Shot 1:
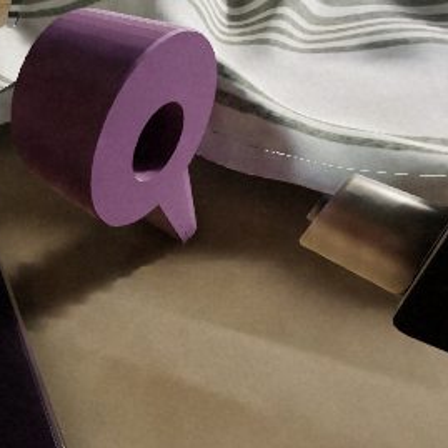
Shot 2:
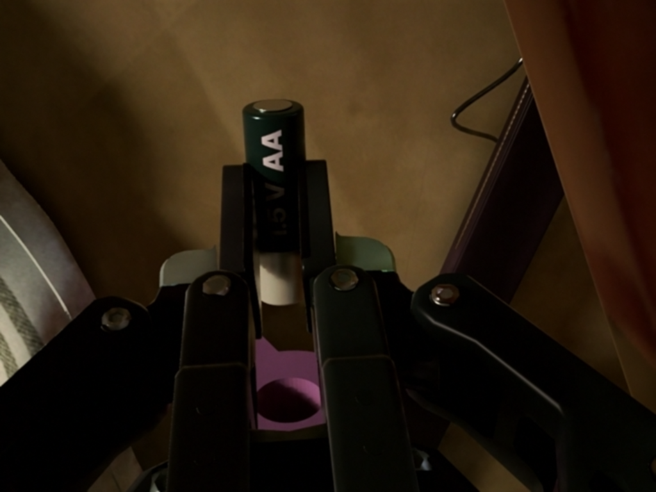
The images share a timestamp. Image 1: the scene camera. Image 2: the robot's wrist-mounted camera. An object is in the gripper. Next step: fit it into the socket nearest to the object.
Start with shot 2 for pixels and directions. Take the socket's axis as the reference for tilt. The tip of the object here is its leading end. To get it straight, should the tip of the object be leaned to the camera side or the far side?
Lean it 2° to the far side.
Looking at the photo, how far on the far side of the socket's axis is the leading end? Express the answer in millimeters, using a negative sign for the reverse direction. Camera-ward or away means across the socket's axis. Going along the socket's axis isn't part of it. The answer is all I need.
-2.1
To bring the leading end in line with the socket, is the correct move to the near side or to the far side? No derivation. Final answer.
far side
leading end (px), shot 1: (315, 205)
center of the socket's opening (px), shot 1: (159, 143)
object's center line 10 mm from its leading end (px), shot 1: (380, 234)
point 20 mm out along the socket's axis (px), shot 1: (235, 178)
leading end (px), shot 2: (283, 296)
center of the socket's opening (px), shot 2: (288, 399)
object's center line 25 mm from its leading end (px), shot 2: (278, 207)
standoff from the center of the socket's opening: 34.9 mm
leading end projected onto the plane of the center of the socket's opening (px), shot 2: (289, 404)
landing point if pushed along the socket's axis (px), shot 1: (158, 137)
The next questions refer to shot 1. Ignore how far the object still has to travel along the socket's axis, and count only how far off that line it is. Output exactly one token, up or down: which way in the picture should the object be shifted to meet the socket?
down
